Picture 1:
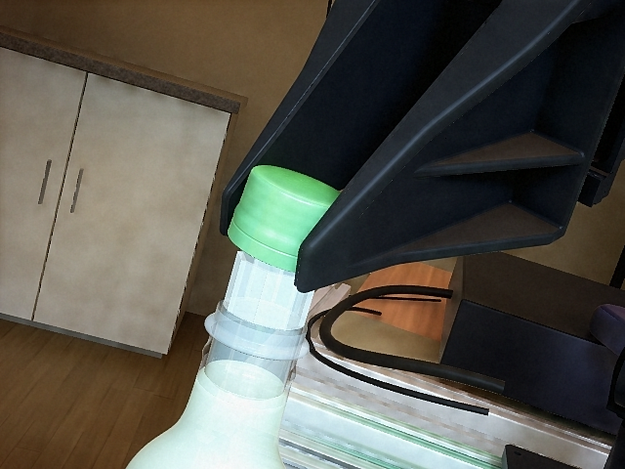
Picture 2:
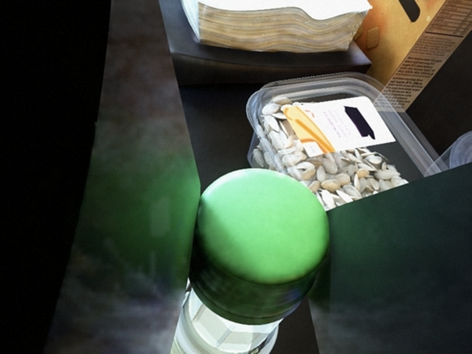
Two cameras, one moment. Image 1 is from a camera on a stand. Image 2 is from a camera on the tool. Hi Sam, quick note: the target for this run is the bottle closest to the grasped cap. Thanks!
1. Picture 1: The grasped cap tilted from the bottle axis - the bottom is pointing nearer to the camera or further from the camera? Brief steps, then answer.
If it were straight, the grasped cap would be seen about 78° from end-on
It's seen about 72° from end-on
Its rear end leans 78 - 72 = 6° nearer to the camera, so its bottom points further from the camera
Final answer: further
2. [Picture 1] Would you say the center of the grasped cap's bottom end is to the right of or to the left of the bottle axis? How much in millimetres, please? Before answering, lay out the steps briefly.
Bottom at (279,249), bottle at (277,264)
Gap along the axis ≈ 4.2 mm
Pushed straight on, it lands at (274,266)
Its miss has a component of 2.8 px to the left
Scale that way ≈ 4.19 px/mm
Offset = 2.8 / 4.19 = 0.7 mm
Final answer: 0.7 mm left
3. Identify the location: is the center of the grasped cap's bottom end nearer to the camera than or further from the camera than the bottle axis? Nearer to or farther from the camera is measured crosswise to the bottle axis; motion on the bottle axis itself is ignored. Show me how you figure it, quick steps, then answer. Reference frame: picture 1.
Picture 1: bottom at (279,249), bottle at (277,264)
Picture 2: bottom at (249,264), bottle at (248,285)
Let g be the gap along the axis, d the offset away from picture 1's camera, and s the offset to the right in picture 1
s ≈ -0.7 mm
In picture 1 it looks 3.4 mm out along the axis: 0.97 g + 0.23 d = 3.4
In picture 2 it looks -2.5 mm across the axis (right is positive): 0.93 d - 0.36 s = -2.5
Solving: g = 4.2 mm, d = -3.0 mm
Final answer: nearer
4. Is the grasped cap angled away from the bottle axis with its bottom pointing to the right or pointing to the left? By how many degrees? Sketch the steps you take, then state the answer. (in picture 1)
Bottom at (279,249)
10 mm back along its center line: (293,211)
If it were straight, that would be at (290,209)
The difference has a component of 3.6 px to the right
At about 4.3 px/mm, that's 3.6 / 4.3 = 0.8 mm
Its rear end leans asin(0.8 / 10) = 5° that way, so its bottom points to the left
Final answer: 5 degrees left
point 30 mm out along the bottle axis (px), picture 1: (312,143)
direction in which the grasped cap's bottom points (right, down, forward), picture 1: [-0.35, 0.89, 0.28]
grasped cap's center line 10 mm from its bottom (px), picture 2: (257,239)
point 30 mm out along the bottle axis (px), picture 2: (302,213)
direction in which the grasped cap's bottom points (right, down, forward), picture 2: [-0.14, 0.61, 0.78]
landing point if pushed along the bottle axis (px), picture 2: (243,272)
